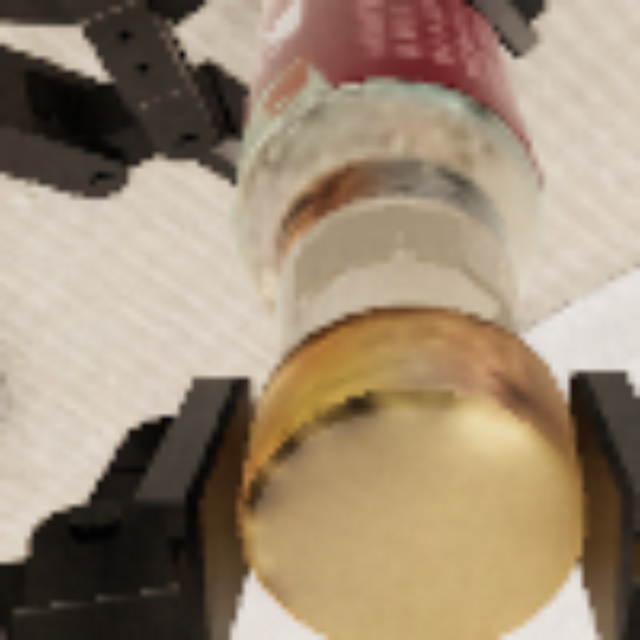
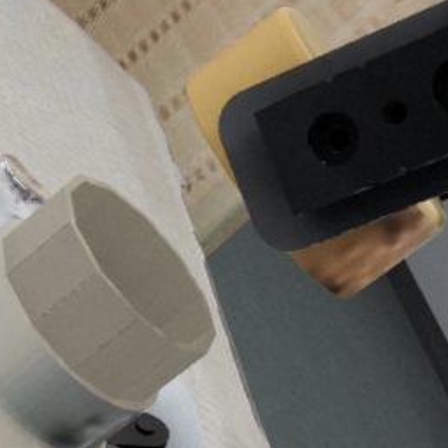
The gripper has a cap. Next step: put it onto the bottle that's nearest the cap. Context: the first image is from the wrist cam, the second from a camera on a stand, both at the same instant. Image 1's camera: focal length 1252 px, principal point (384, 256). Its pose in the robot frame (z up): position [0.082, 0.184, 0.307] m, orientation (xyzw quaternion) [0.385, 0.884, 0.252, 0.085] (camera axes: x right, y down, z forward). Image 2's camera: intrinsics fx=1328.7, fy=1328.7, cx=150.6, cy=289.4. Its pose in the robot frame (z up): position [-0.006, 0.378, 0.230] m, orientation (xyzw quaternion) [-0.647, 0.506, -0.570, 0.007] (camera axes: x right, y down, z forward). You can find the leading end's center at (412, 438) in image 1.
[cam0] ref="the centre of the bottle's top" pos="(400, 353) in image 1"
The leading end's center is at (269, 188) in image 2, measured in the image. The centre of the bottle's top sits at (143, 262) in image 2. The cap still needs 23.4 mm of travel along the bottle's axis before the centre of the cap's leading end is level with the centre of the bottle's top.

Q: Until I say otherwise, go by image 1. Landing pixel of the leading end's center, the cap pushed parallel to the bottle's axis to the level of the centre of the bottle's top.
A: (401, 334)

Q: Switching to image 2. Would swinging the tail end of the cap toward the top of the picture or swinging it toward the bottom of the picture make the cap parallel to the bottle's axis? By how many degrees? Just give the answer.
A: 2 deg up

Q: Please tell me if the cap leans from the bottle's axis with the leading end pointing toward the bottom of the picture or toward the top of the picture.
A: Up

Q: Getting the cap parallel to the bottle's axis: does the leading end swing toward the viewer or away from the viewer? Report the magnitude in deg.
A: 3 deg away

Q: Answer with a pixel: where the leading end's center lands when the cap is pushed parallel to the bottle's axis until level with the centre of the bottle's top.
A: (155, 279)

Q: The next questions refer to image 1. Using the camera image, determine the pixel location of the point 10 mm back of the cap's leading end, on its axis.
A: (411, 489)

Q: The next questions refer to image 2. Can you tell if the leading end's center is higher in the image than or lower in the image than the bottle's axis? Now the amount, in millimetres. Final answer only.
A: 3 mm lower

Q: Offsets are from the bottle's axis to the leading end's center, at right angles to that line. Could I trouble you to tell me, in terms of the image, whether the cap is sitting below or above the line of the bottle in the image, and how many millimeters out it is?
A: Below, 3 mm

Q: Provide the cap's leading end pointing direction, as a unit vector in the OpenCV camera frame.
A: [-0.77, 0.57, 0.29]

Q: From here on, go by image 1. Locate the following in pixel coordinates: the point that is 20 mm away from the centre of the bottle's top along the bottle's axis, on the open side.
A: (408, 441)

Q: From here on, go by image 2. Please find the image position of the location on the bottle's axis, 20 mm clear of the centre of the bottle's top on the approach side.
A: (239, 184)
